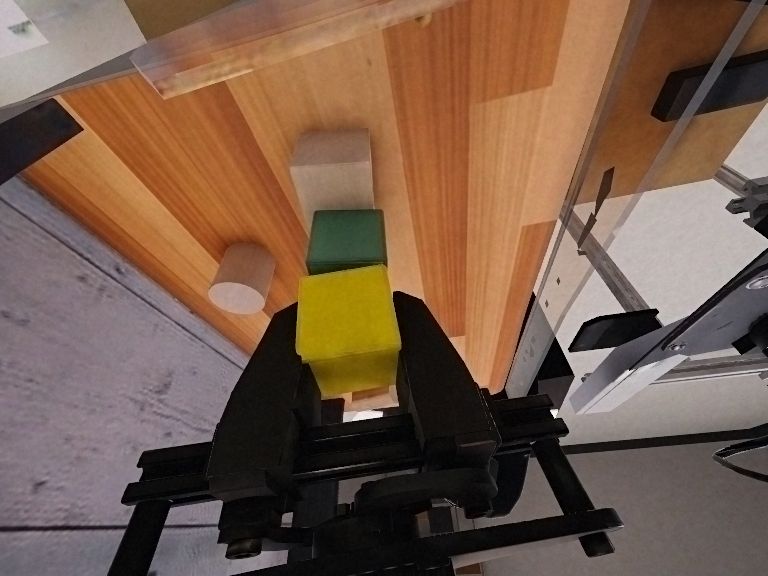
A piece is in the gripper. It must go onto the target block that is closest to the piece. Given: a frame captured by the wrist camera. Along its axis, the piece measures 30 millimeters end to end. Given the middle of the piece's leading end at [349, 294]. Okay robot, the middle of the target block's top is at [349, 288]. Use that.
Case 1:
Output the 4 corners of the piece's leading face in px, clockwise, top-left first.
[298, 275], [385, 261], [391, 309], [320, 321]
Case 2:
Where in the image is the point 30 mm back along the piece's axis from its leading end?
[356, 373]
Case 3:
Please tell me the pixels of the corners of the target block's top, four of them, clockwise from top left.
[303, 262], [388, 260], [386, 309], [317, 311]
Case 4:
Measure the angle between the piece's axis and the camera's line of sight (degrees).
51°
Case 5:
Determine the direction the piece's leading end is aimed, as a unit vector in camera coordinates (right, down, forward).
[-0.14, -0.76, 0.63]
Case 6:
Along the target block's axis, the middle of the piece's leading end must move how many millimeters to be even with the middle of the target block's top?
3 mm
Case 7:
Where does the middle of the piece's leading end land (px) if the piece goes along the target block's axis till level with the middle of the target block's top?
[349, 287]
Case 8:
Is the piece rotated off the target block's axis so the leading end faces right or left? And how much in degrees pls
Left, 5°
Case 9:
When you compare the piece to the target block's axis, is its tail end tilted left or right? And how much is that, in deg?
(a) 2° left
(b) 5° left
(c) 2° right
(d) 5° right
d
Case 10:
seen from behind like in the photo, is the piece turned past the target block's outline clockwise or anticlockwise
anticlockwise
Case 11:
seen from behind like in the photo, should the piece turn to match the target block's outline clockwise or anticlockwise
clockwise
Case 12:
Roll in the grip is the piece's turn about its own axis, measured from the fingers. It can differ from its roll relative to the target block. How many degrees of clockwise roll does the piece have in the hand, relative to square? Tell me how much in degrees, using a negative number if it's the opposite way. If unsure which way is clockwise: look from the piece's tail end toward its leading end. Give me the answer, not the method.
-6
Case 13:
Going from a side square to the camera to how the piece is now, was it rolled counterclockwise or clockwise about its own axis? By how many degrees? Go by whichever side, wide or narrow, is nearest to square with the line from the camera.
Counterclockwise, 7°
